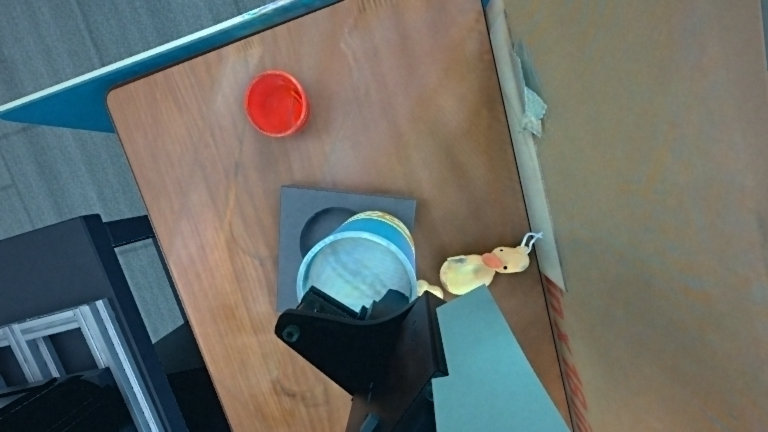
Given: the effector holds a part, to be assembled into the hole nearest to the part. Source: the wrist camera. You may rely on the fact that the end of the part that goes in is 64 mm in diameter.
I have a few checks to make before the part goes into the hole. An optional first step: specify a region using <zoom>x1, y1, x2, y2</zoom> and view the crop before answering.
<zoom>260, 120, 490, 350</zoom>
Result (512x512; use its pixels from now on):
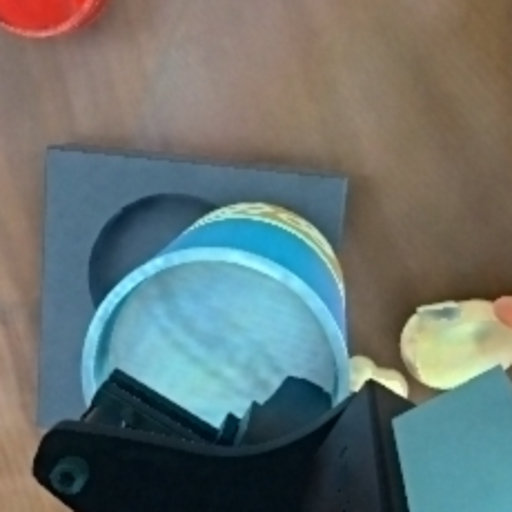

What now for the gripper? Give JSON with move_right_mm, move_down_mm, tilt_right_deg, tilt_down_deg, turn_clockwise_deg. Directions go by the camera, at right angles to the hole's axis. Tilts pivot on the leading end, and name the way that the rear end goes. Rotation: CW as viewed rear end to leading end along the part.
{"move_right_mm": -30.0, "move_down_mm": -2.0, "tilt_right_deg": 0, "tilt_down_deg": 0, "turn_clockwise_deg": 0}
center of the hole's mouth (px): [174, 280]
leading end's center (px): [253, 292]
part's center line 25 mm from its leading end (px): [243, 313]
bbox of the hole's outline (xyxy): [88, 193, 261, 364]
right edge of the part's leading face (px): [344, 294]
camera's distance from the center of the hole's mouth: 24.8 cm
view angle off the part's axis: 17°
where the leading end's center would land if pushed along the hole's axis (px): [255, 288]
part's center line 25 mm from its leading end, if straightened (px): [243, 313]
